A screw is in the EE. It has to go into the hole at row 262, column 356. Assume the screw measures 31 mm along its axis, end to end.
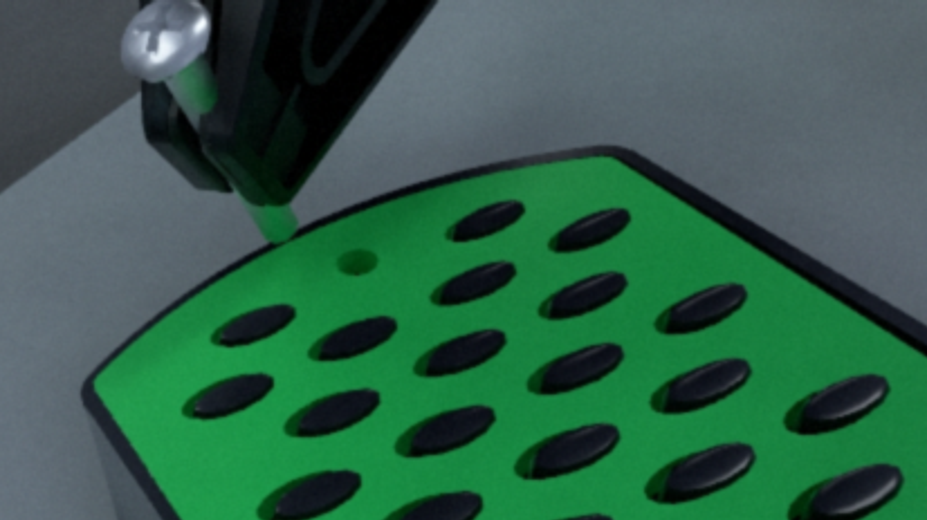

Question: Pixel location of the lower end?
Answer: (280, 226)
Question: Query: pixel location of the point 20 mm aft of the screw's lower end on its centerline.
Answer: (208, 109)
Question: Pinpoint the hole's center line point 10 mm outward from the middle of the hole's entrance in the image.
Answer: (352, 179)
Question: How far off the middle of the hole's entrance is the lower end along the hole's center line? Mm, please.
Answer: 4.2 mm
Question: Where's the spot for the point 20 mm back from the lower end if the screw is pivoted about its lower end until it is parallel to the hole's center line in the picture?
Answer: (260, 43)
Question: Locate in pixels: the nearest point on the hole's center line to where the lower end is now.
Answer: (355, 228)
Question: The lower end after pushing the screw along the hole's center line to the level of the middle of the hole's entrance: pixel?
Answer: (283, 259)
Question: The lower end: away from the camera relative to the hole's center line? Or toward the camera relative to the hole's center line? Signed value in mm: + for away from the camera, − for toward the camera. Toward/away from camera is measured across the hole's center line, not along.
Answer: 1.8
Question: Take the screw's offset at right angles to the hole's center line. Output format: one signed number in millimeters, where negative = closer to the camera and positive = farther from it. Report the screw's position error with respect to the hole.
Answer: 1.8
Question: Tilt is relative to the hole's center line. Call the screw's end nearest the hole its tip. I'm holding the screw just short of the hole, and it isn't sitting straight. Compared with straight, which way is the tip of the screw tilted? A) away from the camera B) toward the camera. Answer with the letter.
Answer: A
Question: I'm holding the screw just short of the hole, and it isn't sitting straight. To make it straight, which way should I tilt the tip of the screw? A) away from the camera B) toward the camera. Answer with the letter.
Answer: B
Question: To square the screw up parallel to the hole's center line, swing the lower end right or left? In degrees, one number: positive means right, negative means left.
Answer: -14
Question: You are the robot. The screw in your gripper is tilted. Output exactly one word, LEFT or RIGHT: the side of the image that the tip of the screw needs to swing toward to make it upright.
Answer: LEFT
